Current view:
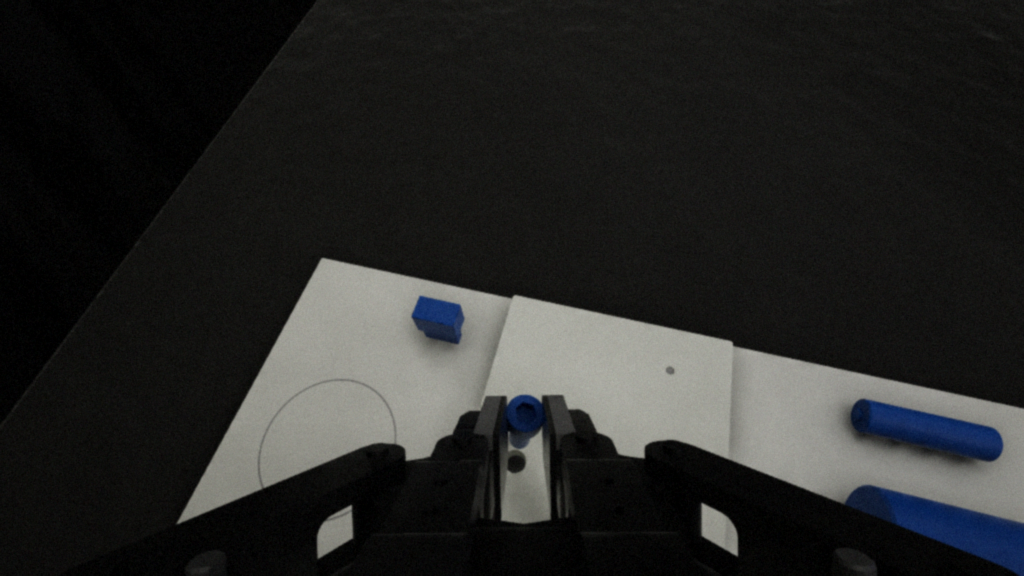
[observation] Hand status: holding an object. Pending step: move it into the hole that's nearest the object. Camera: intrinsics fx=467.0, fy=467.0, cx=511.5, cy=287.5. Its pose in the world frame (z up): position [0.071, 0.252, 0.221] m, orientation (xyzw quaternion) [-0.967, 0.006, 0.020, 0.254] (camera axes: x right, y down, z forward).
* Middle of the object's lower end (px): (519, 438)
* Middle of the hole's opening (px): (514, 461)
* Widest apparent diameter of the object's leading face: 22 px
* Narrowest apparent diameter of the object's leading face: 21 px
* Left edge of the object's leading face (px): (508, 438)
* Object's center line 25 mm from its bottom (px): (525, 414)
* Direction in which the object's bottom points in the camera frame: [-0.06, 0.57, 0.82]
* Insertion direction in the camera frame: [0.04, 0.49, 0.87]

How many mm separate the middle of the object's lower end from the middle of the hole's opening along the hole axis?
Unclear when looking along the axis: about 17 to 39 mm. A side view would help.
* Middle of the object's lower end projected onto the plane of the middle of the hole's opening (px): (521, 451)

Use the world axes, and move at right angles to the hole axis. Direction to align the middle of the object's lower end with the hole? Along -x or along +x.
-x

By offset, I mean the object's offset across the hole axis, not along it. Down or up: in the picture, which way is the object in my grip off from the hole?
up

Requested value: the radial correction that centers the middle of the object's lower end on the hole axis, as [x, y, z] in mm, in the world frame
[-2.6, -3.6, 0.0]

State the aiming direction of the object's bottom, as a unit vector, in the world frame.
[-0.10, -0.09, -0.99]

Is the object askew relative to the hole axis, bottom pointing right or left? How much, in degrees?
Left, 6°

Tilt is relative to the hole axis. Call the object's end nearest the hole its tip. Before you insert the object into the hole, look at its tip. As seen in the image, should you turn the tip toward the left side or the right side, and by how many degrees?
The right side, 6 degrees

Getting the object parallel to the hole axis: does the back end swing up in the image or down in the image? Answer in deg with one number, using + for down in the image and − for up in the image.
5

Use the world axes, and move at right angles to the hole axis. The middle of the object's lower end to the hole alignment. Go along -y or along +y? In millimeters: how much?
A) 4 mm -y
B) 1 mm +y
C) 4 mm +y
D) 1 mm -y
A

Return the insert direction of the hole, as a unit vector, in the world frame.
[0.00, 0.00, -1.00]
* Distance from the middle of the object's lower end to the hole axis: 4 mm
